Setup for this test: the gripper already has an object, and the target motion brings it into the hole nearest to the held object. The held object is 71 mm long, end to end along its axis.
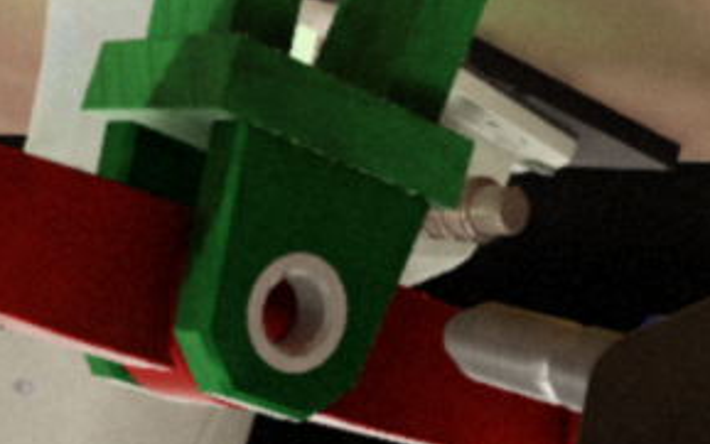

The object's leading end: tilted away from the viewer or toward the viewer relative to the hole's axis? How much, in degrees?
Away, 8°

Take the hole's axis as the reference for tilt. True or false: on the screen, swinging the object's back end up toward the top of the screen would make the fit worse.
False

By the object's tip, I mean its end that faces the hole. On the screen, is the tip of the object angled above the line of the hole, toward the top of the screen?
Yes
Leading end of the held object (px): (465, 335)
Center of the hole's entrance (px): (297, 312)
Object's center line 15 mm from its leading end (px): (554, 360)
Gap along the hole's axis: 29.3 mm
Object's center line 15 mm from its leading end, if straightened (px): (577, 346)
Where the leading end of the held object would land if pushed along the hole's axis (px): (278, 317)
